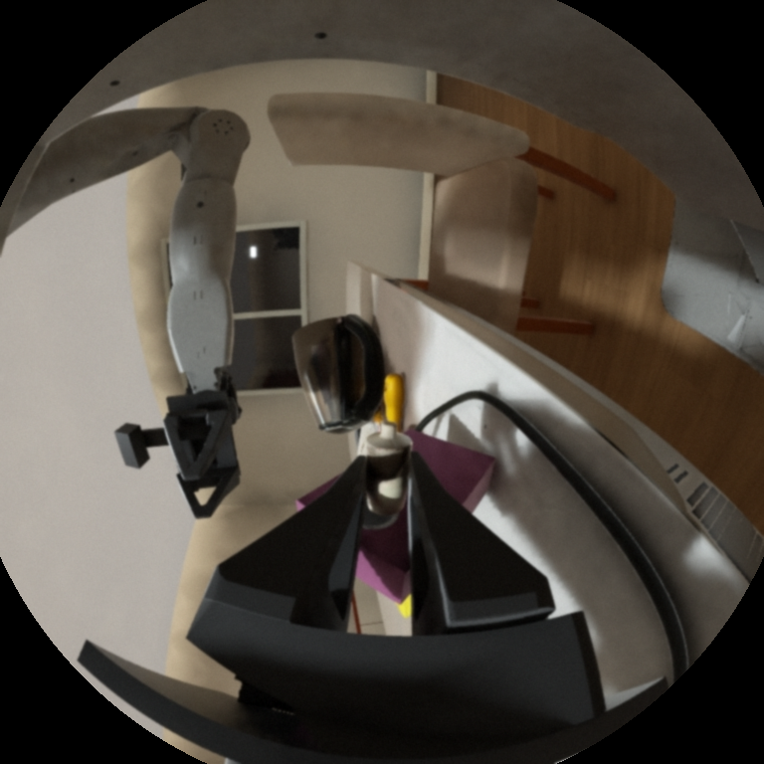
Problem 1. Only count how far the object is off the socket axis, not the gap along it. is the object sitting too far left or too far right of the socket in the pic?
too far right

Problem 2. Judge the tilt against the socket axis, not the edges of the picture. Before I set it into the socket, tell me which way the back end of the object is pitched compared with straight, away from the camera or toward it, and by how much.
Away from the camera by 7°

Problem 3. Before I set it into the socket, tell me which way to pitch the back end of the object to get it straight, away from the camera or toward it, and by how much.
Toward the camera by 7°

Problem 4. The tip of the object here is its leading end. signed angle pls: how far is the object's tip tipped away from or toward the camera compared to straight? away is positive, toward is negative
-7°
